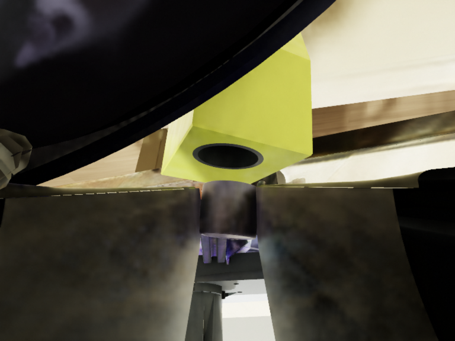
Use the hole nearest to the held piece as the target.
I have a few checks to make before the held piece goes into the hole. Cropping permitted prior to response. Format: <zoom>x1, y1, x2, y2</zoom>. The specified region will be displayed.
<zoom>160, 120, 290, 250</zoom>
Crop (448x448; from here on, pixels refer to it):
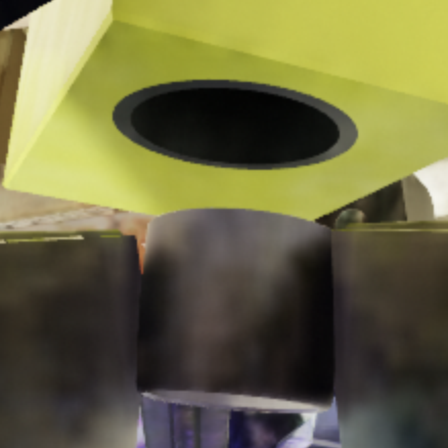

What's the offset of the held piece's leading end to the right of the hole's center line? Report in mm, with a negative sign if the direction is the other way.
1.7

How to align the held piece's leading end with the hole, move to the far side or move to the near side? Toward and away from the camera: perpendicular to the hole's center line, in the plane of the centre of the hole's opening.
near side

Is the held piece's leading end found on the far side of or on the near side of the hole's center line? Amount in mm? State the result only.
5.1 mm to the far side
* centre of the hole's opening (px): (234, 130)
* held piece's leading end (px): (244, 236)
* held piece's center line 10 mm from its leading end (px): (235, 345)
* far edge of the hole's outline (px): (232, 163)
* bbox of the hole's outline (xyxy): [130, 87, 339, 164]
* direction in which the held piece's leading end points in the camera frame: [0.09, -0.94, 0.32]
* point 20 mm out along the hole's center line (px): (215, 355)
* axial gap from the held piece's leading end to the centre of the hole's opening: 8.3 mm
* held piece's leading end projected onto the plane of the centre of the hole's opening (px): (251, 150)
